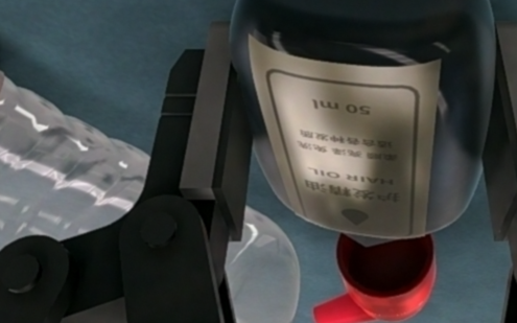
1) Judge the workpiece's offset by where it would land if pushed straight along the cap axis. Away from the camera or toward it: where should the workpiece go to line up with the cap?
Away from it
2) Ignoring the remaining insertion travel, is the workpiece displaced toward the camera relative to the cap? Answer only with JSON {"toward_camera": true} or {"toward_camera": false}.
{"toward_camera": true}
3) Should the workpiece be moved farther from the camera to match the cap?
Yes
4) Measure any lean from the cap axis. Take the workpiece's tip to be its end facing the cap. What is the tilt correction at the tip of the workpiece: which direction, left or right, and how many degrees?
Right, 4°
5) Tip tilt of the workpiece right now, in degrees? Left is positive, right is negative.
+4°
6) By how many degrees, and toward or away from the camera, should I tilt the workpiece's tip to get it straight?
5 degrees, toward the camera.
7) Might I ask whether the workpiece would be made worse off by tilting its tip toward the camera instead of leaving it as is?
No
